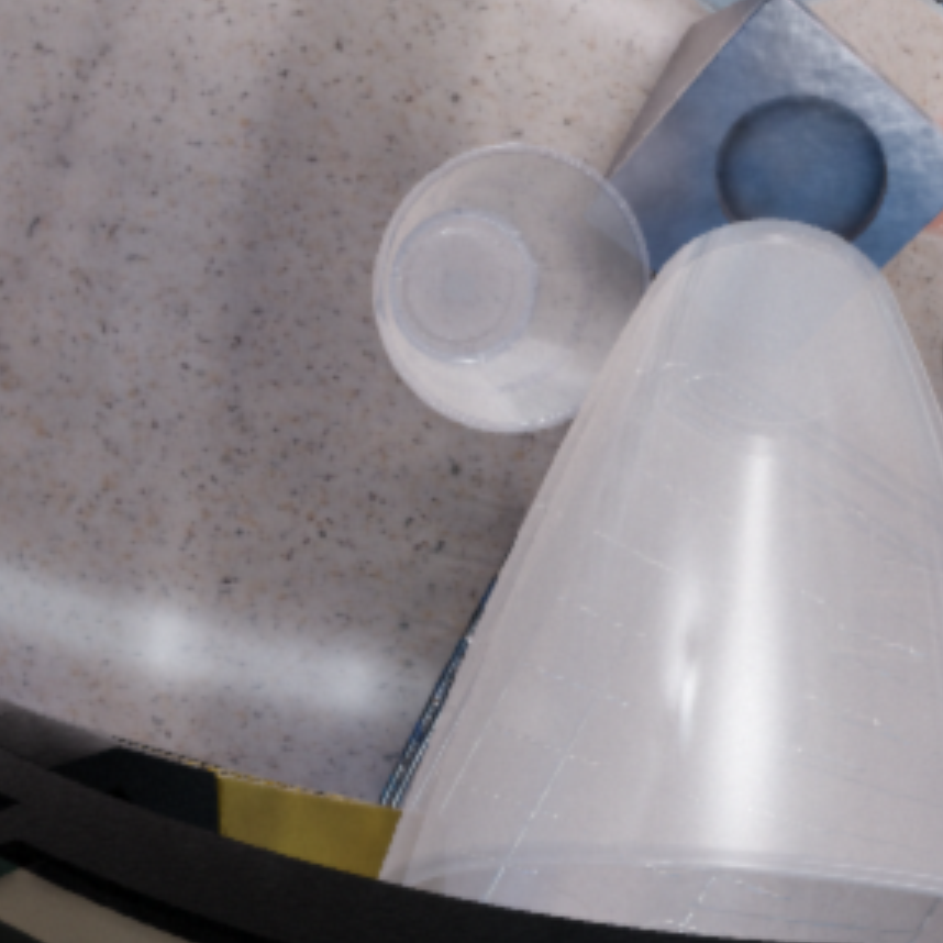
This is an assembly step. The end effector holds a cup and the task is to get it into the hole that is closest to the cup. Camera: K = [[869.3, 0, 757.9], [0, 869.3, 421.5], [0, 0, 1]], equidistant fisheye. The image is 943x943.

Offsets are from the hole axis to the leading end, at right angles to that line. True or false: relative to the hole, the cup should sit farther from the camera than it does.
True

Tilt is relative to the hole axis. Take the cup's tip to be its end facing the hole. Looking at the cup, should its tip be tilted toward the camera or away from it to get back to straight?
away

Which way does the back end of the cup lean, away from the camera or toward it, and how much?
Away from the camera, 4 degrees.

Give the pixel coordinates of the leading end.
(770, 333)

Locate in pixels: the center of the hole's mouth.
(800, 178)

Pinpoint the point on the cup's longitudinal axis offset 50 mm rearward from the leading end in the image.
(760, 482)

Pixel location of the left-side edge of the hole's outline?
(713, 177)

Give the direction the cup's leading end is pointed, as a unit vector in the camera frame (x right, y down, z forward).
[0.05, -0.62, 0.78]

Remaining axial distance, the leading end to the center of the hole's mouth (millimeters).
Unclear from this far: roughly 121 to 153 mm. A closer look would settle it.

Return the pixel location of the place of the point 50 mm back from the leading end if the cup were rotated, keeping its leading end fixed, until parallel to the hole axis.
(764, 468)

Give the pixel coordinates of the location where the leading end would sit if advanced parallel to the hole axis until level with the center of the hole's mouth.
(779, 162)
